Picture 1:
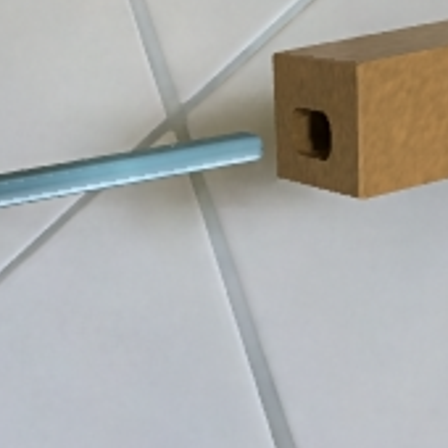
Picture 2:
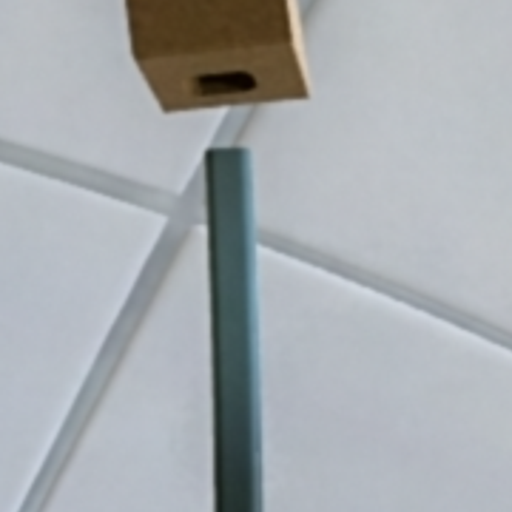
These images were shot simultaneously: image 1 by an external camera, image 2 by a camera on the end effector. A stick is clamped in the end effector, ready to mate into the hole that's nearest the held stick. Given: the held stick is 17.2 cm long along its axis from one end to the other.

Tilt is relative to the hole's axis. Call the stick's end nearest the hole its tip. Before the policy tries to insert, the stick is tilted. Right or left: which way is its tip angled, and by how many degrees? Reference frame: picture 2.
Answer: Right, 4 degrees
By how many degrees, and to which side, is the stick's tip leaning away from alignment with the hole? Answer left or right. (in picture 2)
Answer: 4 degrees, right
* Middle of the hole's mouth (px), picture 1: (311, 133)
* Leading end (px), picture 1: (251, 145)
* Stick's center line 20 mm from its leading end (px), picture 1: (71, 177)
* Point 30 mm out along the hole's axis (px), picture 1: (54, 190)
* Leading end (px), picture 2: (228, 152)
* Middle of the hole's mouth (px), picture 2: (219, 84)
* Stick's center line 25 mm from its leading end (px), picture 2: (237, 402)
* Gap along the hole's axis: 7 mm
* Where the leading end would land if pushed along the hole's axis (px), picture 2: (219, 83)
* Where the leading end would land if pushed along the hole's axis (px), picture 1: (310, 132)
